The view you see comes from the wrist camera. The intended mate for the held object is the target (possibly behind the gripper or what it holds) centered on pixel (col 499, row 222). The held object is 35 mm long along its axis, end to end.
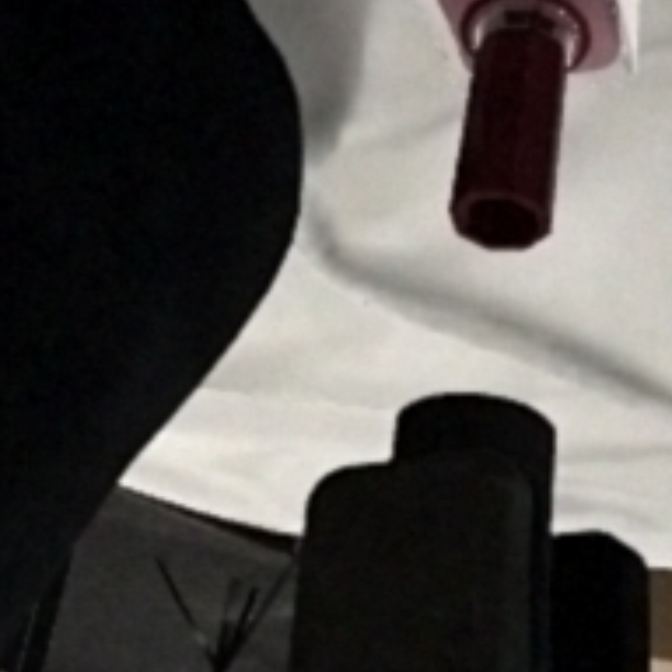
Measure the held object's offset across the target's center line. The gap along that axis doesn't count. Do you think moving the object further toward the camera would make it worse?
Yes
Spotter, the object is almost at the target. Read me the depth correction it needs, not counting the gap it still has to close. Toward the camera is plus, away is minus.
-3.0 mm
